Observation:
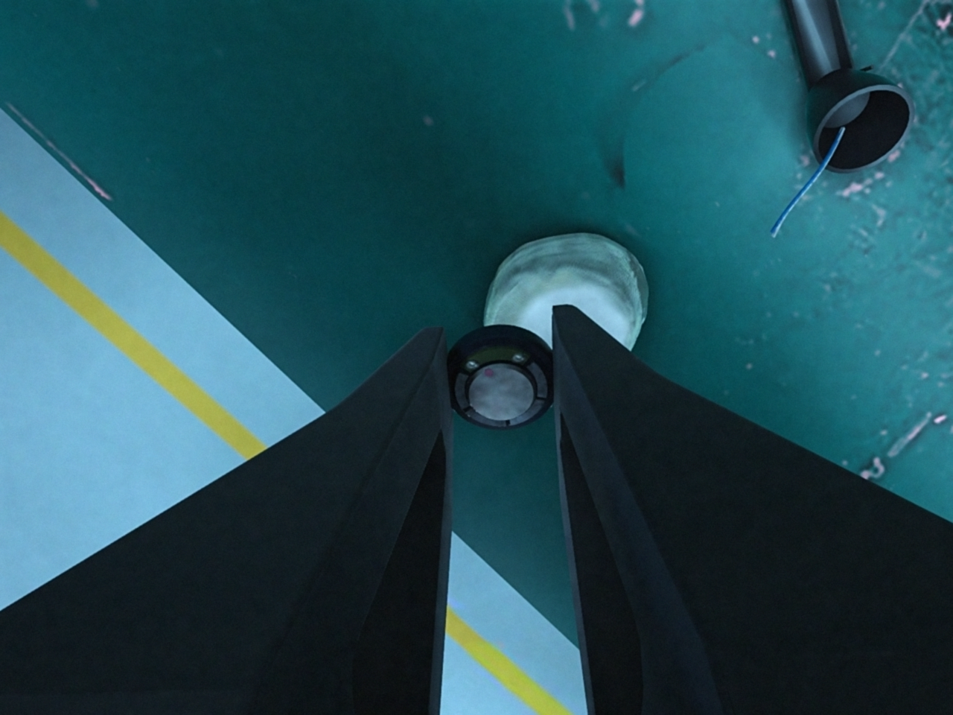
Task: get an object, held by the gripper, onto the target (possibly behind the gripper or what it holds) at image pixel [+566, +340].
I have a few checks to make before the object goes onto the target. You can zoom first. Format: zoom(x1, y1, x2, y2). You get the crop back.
zoom(290, 80, 710, 500)
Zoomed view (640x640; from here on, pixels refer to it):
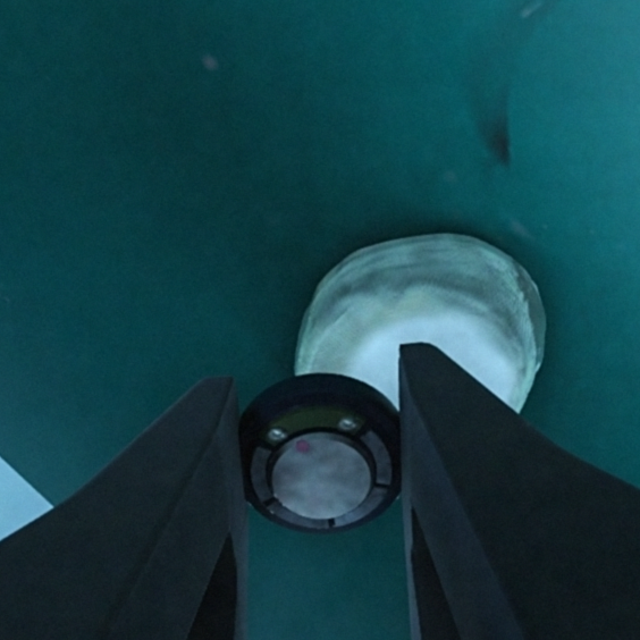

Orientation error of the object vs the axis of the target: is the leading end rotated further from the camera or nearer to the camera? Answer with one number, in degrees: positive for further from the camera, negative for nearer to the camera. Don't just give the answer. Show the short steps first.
If it were straight, the object would be seen about 31° from end-on
It's seen about 35° from end-on
Its back end leans 35 - 31 = 4° further from the camera, so its leading end points nearer to the camera
So: -4

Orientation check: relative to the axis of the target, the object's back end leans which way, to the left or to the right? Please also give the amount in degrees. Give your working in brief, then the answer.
Leading end at [320, 447]
10 mm back along its center line: [321, 515]
If it were straight, that would be at [320, 509]
The difference has a component of 0.5 px to the right
At about 11.93 px/mm, that's 0.5 / 11.93 = 0.0 mm
Its back end leans asin(0.0 / 10) = 0° that way
So: 0 deg

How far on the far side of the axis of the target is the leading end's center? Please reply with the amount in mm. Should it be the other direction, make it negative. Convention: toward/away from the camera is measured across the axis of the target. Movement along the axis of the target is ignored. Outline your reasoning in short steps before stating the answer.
Leading end at [320, 447], target at [420, 398]
Gap along the axis ≈ 14.9 mm
Pushed straight on, it lands at [321, 369]
Its miss has a component of 34.8 px nearer to the camera
Scale that way ≈ 8.67 px/mm
Offset = 34.8 / 8.67 = 4.0 mm
So: -4.0

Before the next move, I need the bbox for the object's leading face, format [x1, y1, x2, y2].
[232, 371, 409, 517]

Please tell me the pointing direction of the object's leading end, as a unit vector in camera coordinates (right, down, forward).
[0.02, -0.55, 0.83]
